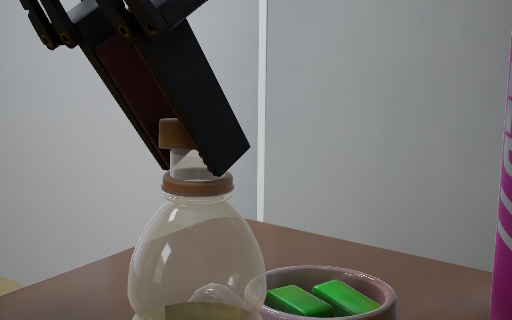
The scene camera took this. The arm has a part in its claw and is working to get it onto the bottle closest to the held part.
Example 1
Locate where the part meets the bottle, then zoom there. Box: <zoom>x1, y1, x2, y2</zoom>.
<zoom>120, 80, 270, 230</zoom>
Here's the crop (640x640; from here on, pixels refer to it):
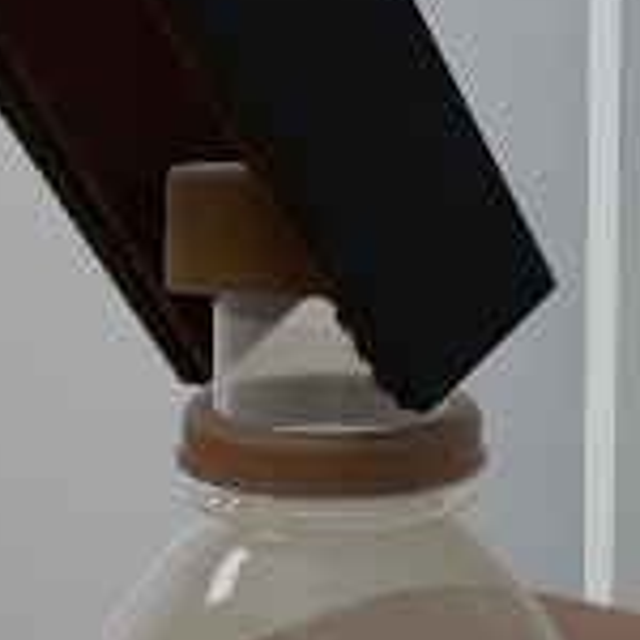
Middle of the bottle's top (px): (332, 404)
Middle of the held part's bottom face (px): (311, 289)
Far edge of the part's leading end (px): (311, 281)
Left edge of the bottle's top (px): (181, 404)
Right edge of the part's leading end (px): (457, 290)
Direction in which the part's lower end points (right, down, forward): [-0.01, 1.00, 0.07]
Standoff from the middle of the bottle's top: 12 mm
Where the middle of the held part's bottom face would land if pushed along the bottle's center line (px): (311, 397)
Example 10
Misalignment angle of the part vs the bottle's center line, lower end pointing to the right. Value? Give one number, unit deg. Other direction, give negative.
0
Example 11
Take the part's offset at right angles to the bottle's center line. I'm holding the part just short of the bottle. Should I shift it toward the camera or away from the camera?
I should shift it toward the camera.
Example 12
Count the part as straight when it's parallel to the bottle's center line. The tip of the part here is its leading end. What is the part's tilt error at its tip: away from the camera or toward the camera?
The tip is off by 8° toward the camera.
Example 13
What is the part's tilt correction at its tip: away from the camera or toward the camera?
The tip needs 8° away from the camera.
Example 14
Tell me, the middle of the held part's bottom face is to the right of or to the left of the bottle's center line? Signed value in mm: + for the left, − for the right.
+2
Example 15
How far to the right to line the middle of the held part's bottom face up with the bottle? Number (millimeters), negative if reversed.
+2
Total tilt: 8°
